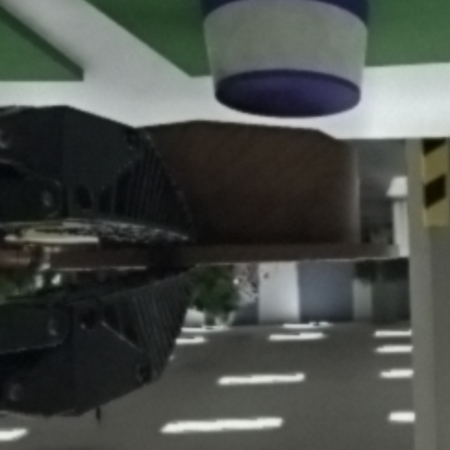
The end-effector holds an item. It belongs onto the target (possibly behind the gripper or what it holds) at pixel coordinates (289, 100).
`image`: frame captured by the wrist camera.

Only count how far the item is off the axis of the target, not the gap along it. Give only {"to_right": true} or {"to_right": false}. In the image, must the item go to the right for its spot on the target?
{"to_right": true}

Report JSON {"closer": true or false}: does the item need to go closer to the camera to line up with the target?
{"closer": true}

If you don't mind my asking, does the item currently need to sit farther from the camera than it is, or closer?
closer

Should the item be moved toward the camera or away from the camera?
toward the camera
